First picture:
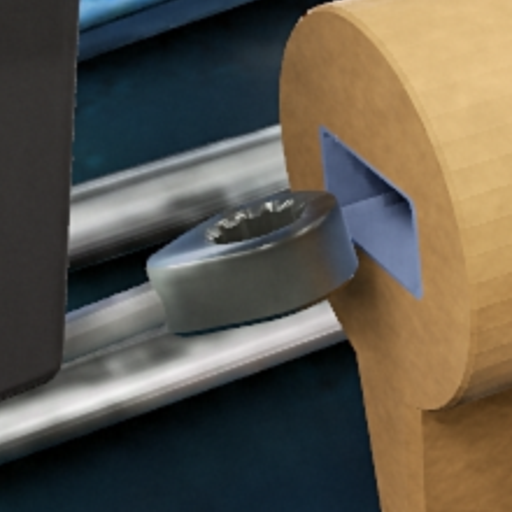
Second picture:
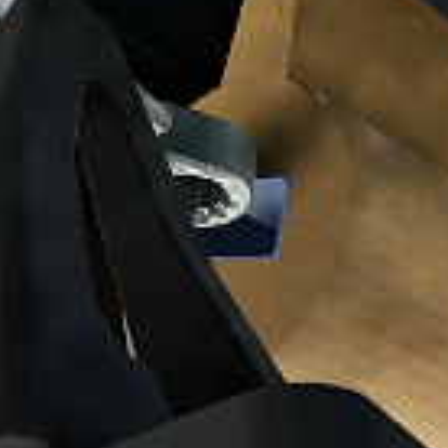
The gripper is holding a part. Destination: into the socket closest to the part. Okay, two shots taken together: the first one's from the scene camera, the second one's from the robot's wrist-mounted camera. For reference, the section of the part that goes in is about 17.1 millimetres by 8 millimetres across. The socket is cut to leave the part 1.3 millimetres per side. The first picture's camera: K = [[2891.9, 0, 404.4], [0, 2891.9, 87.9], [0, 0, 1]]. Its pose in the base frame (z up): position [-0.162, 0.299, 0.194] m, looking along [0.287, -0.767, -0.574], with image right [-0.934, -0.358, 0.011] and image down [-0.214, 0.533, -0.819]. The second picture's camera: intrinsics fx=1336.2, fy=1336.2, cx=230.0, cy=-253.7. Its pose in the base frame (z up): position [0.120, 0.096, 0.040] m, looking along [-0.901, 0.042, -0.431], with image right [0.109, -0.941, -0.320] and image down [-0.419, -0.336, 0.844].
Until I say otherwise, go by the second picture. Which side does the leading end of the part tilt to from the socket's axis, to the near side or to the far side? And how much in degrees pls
far side, 2°
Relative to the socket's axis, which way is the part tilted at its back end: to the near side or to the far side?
near side
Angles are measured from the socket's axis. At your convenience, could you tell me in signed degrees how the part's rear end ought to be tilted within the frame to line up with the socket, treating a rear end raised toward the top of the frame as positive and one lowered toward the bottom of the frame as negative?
-9°
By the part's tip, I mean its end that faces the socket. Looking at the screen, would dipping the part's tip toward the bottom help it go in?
No
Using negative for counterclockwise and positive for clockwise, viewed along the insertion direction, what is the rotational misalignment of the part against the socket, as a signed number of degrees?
-14°
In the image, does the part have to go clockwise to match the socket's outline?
Yes.
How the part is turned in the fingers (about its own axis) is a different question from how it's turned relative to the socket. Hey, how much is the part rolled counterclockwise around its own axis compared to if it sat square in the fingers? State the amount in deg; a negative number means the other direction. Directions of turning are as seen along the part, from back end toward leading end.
-10
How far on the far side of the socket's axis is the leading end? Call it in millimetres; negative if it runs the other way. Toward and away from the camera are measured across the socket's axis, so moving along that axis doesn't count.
-0.6
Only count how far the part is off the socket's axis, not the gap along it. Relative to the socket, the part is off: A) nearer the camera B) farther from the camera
A
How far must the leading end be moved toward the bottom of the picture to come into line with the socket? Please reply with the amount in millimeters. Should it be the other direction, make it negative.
2.1
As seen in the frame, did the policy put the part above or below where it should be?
Above
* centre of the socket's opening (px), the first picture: (369, 211)
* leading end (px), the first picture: (345, 227)
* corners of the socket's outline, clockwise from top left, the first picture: (322, 128), (411, 202), (419, 297), (331, 219)
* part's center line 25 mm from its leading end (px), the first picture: (116, 317)
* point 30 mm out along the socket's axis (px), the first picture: (95, 297)
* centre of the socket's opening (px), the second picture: (226, 218)
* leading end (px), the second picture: (225, 199)
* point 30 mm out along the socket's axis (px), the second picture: (77, 140)
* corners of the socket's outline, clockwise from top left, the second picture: (183, 183), (287, 177), (274, 255), (168, 257)
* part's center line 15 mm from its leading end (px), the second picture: (165, 147)
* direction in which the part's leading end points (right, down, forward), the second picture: [0.54, 0.65, 0.54]
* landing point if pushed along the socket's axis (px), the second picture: (236, 205)
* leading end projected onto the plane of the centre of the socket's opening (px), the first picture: (365, 221)
